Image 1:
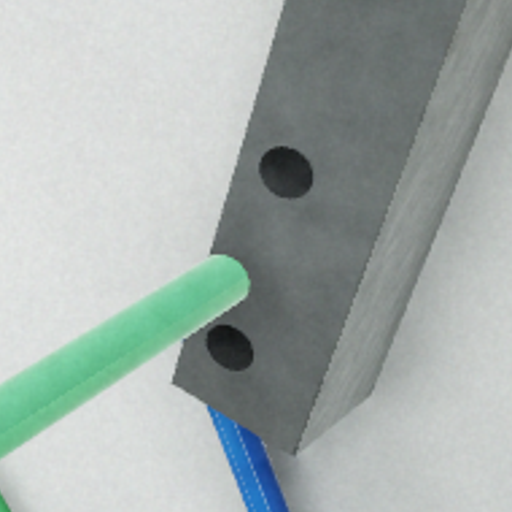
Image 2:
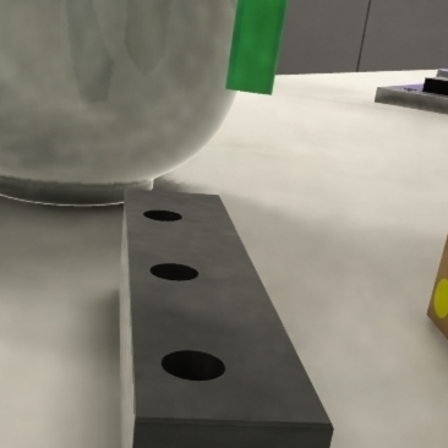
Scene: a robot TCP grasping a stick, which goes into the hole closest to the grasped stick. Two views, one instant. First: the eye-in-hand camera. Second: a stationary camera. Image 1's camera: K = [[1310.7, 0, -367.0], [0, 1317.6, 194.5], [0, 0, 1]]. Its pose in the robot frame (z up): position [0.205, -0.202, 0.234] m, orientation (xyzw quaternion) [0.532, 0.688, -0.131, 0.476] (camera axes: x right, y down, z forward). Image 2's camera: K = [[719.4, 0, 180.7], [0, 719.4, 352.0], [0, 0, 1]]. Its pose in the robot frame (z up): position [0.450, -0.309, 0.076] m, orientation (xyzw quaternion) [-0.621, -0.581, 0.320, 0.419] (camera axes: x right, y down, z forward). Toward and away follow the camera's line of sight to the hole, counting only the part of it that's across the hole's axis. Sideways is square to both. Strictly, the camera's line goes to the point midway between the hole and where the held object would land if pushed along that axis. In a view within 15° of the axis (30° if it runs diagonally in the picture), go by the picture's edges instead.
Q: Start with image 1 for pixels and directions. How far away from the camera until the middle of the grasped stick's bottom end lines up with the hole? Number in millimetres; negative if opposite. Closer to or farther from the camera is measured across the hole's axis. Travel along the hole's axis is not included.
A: 3.9

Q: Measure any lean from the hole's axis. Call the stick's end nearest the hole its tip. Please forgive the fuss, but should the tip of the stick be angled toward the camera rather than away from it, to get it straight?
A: Yes

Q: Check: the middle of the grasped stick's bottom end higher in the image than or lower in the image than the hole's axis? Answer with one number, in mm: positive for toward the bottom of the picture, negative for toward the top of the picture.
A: 9.1
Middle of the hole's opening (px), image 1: [285, 172]
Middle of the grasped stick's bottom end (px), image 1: [223, 279]
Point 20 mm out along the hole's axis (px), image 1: [219, 212]
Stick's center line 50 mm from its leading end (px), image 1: [33, 399]
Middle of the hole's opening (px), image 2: [174, 271]
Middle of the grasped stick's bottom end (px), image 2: [248, 91]
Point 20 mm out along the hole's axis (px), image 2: [183, 167]
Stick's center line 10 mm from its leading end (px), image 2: [258, 28]
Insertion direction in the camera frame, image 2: [-0.09, 0.89, 0.45]
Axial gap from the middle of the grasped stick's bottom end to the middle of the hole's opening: 33.9 mm
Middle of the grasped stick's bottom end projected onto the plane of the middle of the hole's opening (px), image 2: [225, 277]
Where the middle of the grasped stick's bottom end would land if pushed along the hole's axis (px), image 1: [337, 206]

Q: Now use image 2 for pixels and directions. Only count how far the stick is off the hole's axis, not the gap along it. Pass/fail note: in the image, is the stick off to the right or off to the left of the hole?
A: Off to the right

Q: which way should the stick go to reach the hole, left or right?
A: left

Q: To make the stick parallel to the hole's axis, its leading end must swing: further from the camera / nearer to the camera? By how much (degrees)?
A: Further, 5°
